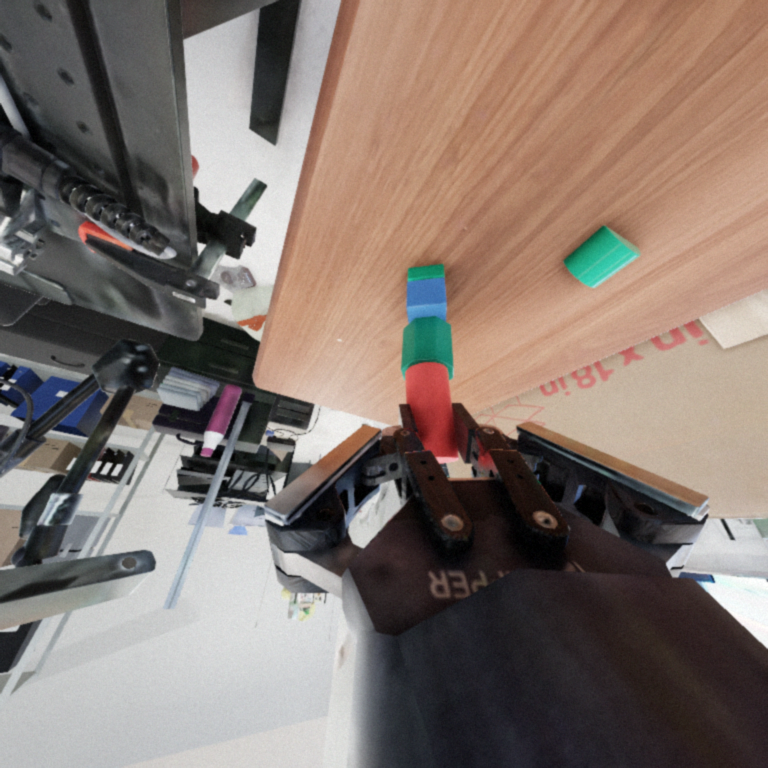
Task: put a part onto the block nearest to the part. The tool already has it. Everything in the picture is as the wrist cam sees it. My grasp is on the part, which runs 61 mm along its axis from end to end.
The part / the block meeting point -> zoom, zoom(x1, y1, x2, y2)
zoom(330, 280, 510, 460)
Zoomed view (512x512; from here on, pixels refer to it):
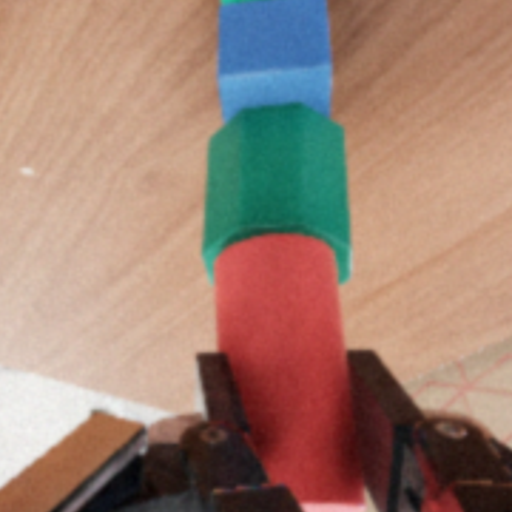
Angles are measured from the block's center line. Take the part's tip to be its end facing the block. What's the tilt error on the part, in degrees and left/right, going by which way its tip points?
3.4° left
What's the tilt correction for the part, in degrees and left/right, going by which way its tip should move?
3.4° right
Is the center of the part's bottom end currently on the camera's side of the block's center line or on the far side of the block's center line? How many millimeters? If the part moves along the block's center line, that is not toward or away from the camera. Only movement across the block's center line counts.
Camera's side, 8.4 mm
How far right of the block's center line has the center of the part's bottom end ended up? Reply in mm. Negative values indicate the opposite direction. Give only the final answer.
-0.9
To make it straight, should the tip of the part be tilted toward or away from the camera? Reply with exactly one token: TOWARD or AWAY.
AWAY
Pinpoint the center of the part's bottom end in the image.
[273, 261]
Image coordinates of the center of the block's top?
[277, 269]
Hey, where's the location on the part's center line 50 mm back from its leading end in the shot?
[291, 464]
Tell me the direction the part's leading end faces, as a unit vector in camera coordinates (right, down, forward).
[-0.01, -0.91, 0.41]
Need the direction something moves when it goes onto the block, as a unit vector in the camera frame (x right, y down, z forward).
[0.07, -0.86, 0.51]
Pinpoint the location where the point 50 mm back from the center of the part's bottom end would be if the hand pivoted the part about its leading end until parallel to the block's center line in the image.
[277, 457]
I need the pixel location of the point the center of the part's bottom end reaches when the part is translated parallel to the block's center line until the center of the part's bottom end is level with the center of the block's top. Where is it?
[273, 250]
